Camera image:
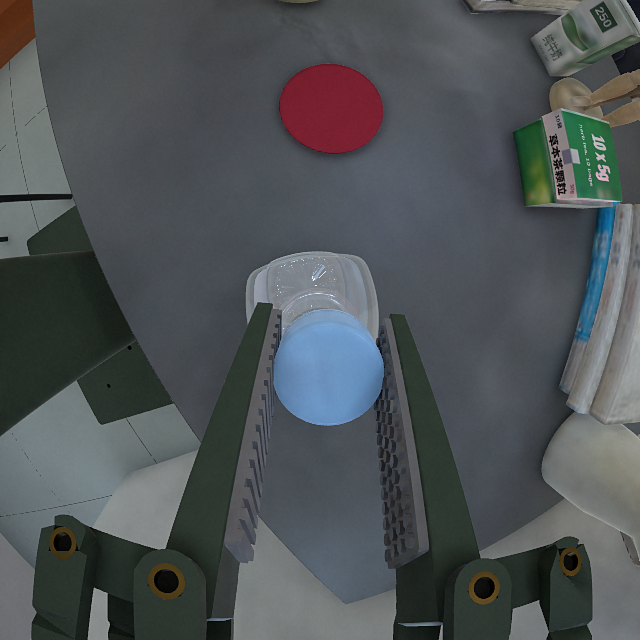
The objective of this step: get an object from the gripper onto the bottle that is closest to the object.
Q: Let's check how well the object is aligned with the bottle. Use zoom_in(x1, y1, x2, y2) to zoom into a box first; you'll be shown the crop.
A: zoom_in(230, 240, 400, 410)
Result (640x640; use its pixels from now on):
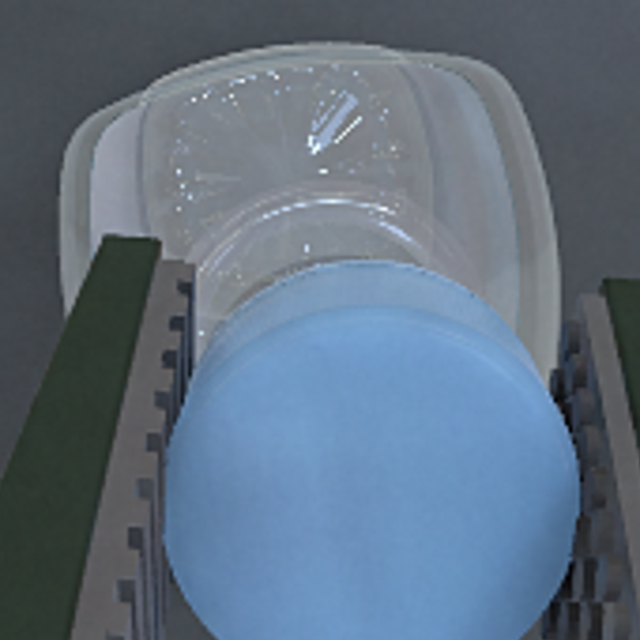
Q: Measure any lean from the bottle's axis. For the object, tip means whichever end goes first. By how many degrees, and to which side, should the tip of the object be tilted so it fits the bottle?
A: 3° to the left
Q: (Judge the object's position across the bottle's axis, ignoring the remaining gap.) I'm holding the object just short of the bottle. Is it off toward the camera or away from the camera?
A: It's off away from the camera.
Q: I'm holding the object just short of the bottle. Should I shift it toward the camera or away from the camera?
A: I should shift it toward the camera.
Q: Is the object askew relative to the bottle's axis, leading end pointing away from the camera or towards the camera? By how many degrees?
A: away, 2°
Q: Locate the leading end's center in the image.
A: [364, 438]
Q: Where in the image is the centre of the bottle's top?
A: [328, 346]
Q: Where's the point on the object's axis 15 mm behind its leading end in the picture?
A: [370, 501]
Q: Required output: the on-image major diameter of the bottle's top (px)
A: 334 px
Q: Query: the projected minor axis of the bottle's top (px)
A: 316 px
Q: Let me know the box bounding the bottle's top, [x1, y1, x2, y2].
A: [160, 179, 492, 502]
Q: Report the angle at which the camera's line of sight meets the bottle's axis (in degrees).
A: 15°
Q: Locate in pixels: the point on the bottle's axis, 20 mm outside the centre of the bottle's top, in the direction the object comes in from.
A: [343, 406]
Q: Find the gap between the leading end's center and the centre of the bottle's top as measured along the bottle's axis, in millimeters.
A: 20 mm
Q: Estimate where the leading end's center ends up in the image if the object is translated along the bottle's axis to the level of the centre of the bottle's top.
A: [347, 376]
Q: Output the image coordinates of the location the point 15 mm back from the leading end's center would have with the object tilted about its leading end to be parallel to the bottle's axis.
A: [382, 503]
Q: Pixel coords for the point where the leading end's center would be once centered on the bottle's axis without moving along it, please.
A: [342, 404]
